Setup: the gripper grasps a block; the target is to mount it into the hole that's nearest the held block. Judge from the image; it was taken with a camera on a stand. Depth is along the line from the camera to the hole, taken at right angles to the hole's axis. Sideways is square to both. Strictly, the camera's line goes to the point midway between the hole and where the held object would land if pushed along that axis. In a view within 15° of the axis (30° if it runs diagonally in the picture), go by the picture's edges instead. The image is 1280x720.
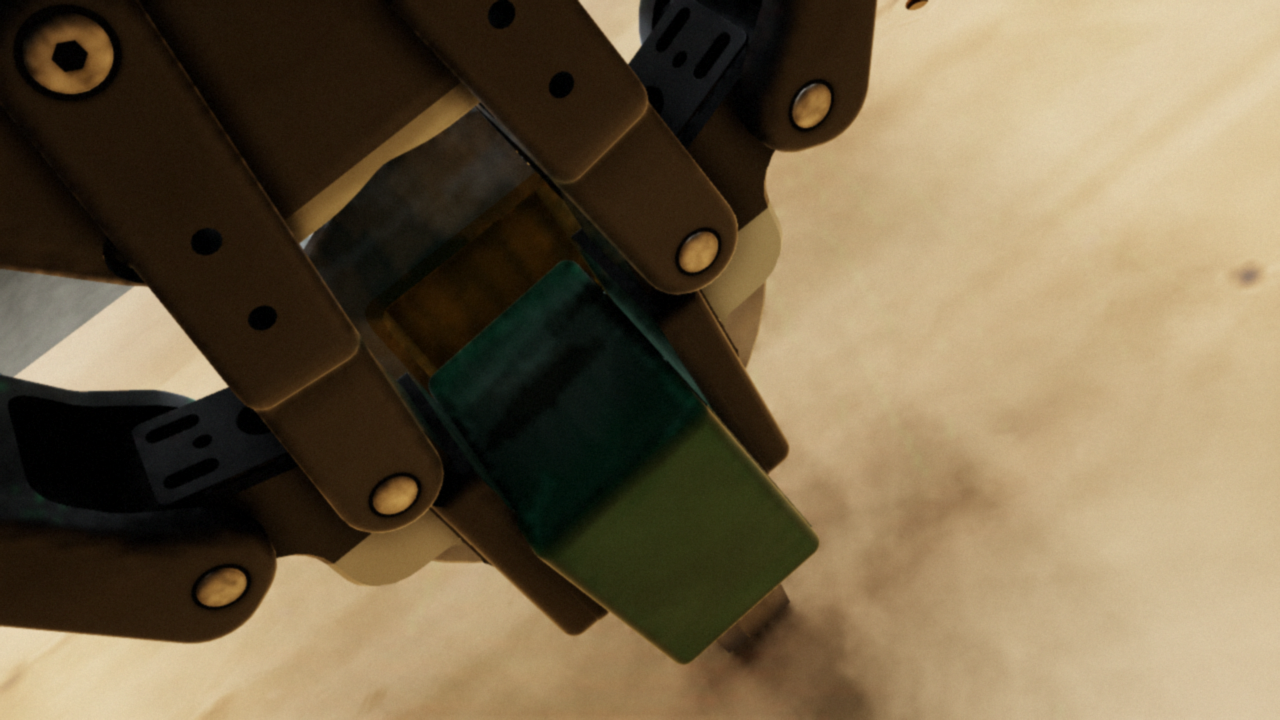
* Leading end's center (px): [566, 388]
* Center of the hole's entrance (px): [541, 347]
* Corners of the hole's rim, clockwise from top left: [375, 316], [549, 179], [681, 373], [534, 493]
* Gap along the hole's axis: 3.2 mm
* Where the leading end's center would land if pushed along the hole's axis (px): [557, 377]
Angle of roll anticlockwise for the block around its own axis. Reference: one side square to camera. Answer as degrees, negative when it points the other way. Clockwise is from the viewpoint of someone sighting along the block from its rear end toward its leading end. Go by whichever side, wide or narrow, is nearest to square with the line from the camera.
+5
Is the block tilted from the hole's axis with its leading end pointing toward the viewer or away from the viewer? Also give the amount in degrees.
Toward, 5 degrees
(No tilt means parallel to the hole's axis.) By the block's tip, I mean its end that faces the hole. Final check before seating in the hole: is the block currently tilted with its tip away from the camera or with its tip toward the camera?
It is tilted with its tip 5° toward the camera.
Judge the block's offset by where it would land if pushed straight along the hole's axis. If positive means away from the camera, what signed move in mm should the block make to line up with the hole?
-6.0 mm
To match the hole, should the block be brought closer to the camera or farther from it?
Closer
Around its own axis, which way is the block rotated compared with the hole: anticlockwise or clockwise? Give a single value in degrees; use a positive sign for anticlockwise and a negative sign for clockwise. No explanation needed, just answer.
+5
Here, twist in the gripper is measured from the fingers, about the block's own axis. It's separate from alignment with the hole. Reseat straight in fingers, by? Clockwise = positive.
+5°
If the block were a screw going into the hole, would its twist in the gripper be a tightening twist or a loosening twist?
It would be a loosening twist of 5 degrees.
